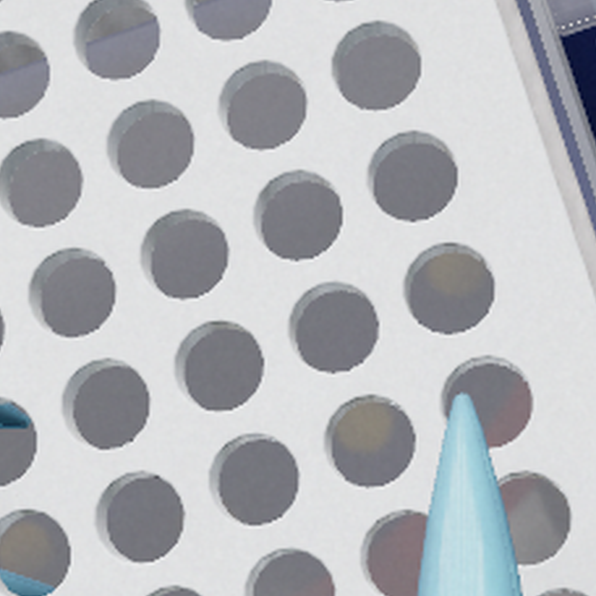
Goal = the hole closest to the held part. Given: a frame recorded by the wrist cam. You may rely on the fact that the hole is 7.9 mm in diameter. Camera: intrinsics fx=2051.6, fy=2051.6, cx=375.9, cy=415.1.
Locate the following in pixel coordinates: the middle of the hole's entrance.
[486, 403]

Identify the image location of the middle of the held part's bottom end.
[462, 402]

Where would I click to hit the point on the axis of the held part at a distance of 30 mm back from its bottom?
[468, 542]

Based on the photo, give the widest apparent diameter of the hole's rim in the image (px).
92 px

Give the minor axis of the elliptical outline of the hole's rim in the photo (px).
90 px

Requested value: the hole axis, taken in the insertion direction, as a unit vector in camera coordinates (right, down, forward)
[0.12, 0.10, 0.99]

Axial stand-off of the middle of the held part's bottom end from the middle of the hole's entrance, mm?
Unclear from nearly end-on: roughly 0 to 15 mm. A side view would settle it.

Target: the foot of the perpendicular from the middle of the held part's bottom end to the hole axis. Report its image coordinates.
[478, 390]

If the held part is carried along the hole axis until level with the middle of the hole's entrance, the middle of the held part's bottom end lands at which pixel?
[471, 414]

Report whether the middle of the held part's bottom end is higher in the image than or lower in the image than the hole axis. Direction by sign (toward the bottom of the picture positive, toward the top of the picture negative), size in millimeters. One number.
0.9

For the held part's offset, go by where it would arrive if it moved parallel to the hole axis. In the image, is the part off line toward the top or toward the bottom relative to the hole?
Toward the bottom

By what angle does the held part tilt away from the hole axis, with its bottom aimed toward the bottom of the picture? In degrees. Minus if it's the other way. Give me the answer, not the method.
-25

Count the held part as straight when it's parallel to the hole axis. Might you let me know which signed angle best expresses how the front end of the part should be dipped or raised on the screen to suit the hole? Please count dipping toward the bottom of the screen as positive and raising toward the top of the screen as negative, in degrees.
+25°

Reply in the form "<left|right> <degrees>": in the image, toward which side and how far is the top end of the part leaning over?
right 5

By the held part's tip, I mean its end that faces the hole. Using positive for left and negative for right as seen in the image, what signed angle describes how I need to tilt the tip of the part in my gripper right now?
-5°

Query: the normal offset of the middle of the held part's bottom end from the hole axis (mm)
1.6 mm
